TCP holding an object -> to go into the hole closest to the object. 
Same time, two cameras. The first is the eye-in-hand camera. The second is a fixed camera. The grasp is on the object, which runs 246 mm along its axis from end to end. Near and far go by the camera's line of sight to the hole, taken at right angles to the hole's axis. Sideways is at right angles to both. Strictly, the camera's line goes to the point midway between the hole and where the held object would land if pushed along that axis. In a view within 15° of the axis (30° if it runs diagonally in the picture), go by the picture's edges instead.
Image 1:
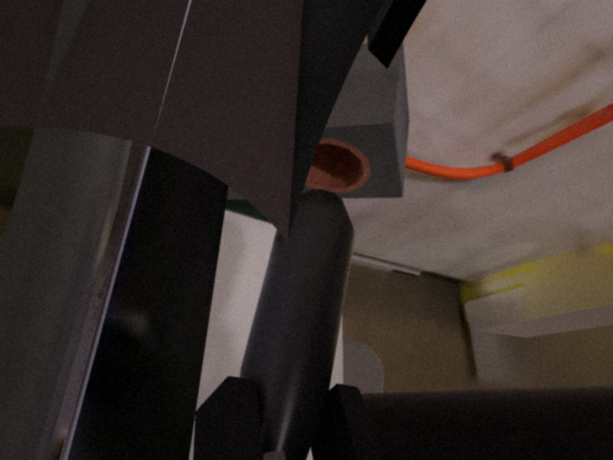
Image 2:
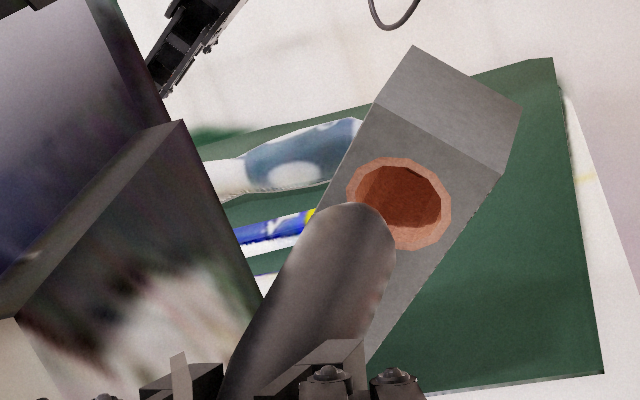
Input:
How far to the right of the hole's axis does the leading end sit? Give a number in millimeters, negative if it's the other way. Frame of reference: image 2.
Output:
-6

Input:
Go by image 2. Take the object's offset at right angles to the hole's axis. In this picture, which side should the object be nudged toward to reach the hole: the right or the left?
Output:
It should be nudged toward the right.

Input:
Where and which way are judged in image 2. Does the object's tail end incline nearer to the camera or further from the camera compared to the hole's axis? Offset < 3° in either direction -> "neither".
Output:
neither

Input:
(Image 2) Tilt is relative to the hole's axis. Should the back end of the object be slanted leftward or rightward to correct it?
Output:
It should be slanted leftward.

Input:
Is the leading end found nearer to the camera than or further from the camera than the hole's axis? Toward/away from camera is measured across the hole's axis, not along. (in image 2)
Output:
Nearer

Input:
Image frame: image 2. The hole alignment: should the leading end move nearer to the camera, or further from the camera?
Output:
Further
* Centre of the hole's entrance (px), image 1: [329, 167]
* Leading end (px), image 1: [322, 202]
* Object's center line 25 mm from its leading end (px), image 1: [306, 274]
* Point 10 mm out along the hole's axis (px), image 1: [324, 190]
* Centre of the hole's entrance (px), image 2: [397, 205]
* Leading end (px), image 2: [359, 225]
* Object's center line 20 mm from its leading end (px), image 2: [336, 272]
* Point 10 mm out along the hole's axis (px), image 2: [388, 224]
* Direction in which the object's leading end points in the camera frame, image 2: [0.31, -0.53, 0.79]
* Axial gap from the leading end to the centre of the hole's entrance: 20 mm
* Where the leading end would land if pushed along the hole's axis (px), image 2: [380, 186]
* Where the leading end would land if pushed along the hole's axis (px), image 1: [332, 154]

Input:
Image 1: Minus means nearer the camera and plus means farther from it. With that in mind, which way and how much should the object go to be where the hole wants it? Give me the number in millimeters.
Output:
+7 mm

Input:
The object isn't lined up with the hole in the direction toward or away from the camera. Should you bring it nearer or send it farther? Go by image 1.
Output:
Farther
